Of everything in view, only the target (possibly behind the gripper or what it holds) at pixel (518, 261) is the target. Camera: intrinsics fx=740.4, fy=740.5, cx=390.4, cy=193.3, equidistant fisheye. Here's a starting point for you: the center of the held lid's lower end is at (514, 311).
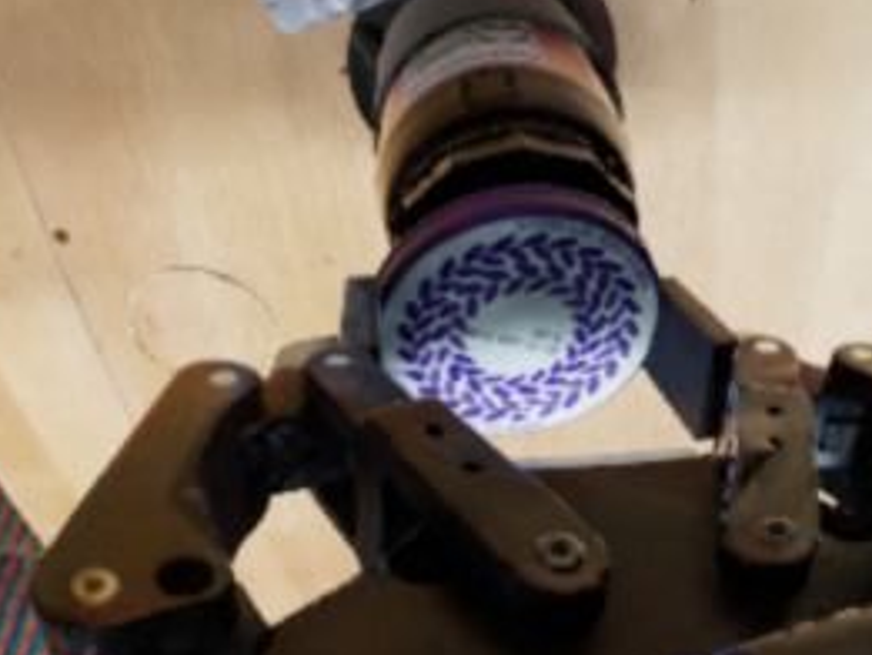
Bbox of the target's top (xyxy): [391, 147, 643, 356]
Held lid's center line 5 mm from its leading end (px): (518, 326)
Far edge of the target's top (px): (531, 354)
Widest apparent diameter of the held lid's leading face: 291 px
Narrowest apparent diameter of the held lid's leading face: 224 px
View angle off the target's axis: 36°
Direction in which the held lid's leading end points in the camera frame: [-0.02, -0.49, 0.87]
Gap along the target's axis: 0.0108 m
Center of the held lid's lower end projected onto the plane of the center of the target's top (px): (510, 283)
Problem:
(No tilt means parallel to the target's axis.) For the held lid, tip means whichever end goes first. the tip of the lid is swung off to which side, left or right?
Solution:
left
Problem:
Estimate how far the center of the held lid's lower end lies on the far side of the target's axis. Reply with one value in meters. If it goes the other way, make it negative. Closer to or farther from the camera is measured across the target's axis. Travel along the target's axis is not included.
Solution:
0.0059
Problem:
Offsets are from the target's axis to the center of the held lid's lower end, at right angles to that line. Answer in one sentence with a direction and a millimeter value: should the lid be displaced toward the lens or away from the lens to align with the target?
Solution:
It should be displaced 5.9 mm toward the lens.
